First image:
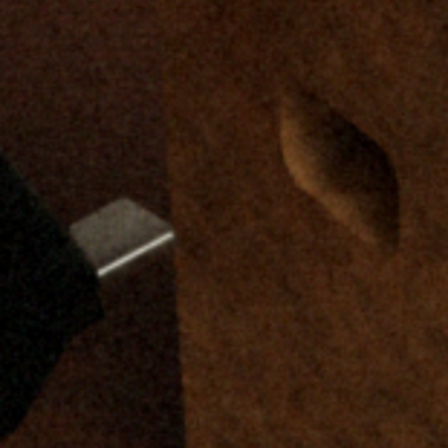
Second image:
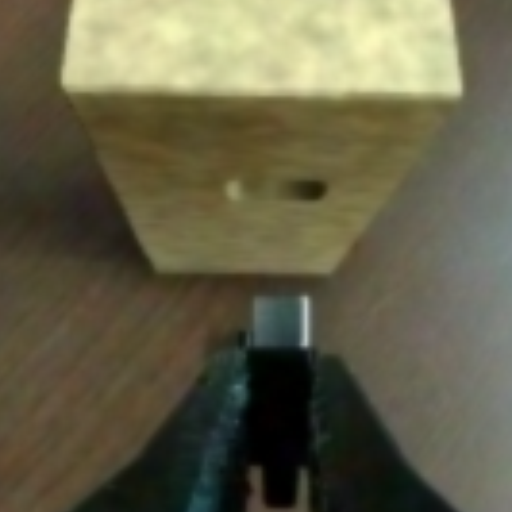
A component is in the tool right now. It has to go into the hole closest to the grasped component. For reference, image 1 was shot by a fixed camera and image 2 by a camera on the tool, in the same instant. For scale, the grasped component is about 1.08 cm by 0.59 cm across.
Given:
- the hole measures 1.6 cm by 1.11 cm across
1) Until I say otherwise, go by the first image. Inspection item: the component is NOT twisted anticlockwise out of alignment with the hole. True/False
False
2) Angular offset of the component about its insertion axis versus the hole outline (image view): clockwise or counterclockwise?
counterclockwise
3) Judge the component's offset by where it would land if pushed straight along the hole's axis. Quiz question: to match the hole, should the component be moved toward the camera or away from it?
Away from it
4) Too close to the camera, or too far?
Too close.
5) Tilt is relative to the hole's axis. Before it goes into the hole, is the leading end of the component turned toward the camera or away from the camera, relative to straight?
toward
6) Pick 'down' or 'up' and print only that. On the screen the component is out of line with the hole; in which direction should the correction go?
down
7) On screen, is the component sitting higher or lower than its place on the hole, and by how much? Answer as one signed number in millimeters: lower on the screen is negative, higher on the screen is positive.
+2.2 mm
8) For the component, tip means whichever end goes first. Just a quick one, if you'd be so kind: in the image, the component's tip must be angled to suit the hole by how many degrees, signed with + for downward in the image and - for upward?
+4°
